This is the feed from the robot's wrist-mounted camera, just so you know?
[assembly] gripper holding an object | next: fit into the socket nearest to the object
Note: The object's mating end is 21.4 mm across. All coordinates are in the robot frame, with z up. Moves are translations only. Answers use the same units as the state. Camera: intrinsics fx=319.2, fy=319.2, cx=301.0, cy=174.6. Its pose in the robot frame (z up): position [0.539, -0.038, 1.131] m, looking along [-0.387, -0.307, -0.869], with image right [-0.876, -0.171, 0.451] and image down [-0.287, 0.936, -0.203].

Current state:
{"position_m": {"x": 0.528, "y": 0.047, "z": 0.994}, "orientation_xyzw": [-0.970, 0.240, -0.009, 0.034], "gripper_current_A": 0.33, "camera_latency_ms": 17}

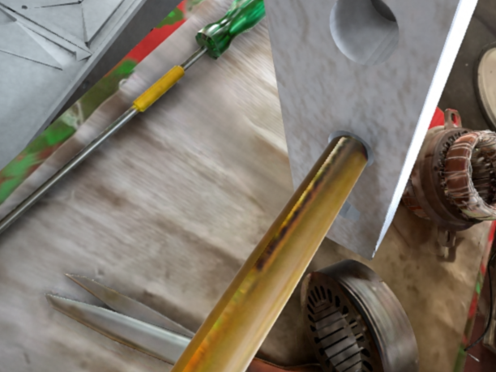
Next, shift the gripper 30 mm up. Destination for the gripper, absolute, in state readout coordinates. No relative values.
{"x": 0.528, "y": 0.047, "z": 1.024}
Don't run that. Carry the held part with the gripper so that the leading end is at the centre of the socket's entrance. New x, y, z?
{"x": 0.525, "y": 0.046, "z": 0.989}
